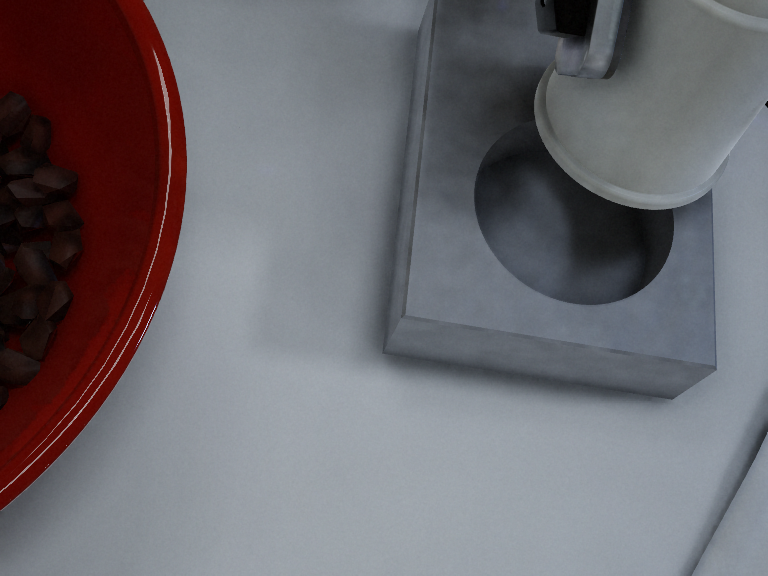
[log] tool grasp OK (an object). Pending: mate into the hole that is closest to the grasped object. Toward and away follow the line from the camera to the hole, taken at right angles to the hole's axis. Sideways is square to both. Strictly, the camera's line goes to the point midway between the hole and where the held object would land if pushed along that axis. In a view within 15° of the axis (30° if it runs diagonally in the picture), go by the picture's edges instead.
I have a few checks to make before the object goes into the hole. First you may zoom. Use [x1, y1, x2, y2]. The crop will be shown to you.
[298, 0, 768, 470]
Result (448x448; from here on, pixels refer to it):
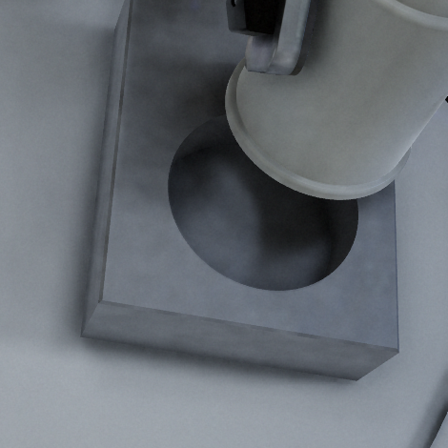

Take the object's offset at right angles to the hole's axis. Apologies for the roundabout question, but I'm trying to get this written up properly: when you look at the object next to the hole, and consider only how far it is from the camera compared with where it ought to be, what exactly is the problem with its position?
It's too far from the camera

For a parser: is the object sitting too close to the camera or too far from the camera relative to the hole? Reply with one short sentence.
It is too far from the camera.

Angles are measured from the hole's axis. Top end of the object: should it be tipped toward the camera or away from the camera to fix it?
toward

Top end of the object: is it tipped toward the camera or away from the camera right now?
away

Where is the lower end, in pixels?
(316, 120)

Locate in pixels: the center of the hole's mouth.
(264, 197)

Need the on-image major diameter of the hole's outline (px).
200 px

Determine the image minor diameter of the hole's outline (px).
167 px

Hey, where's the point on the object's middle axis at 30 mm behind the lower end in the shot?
(371, 32)

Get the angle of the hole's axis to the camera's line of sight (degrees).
34°

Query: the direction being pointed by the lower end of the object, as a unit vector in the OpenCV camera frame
[-0.19, 0.49, 0.85]

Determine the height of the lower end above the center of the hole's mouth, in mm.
14 mm

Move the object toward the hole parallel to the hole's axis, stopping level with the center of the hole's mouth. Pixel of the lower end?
(295, 148)
